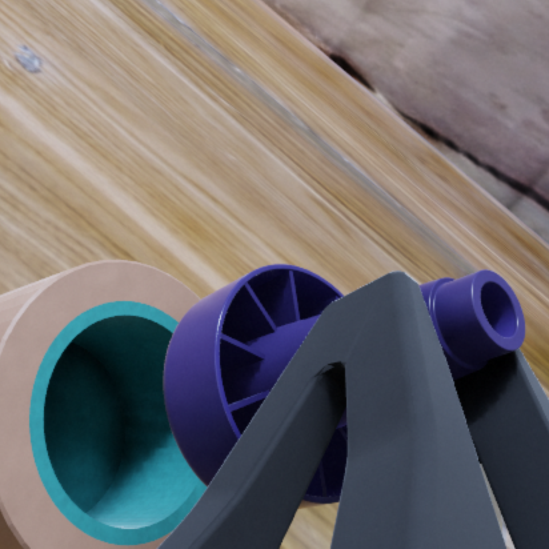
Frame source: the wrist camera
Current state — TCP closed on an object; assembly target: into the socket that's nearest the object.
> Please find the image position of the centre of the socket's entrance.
(133, 417)

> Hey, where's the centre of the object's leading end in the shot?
(244, 399)

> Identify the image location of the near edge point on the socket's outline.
(43, 430)

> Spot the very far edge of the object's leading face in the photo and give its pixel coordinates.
(316, 389)

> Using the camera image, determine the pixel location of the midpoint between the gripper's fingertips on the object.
(418, 321)

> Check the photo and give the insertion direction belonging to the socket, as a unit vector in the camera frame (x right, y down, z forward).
[-0.66, 0.28, 0.70]

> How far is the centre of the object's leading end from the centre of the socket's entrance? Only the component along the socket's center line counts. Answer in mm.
31.6 mm

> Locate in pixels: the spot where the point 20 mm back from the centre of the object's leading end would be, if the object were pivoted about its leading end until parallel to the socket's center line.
(336, 386)

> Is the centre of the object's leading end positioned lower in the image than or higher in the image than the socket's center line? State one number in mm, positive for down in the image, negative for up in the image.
-0.4

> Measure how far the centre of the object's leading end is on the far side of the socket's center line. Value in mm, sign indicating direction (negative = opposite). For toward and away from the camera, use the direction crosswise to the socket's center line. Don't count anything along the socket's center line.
-0.6

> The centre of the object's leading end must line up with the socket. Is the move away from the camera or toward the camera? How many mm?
Away, 0.6 mm

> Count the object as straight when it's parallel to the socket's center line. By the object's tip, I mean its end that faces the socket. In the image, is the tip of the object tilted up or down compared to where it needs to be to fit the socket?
down

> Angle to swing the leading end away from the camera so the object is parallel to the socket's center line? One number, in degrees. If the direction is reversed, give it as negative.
-1

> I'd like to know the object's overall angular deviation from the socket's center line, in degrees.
8°
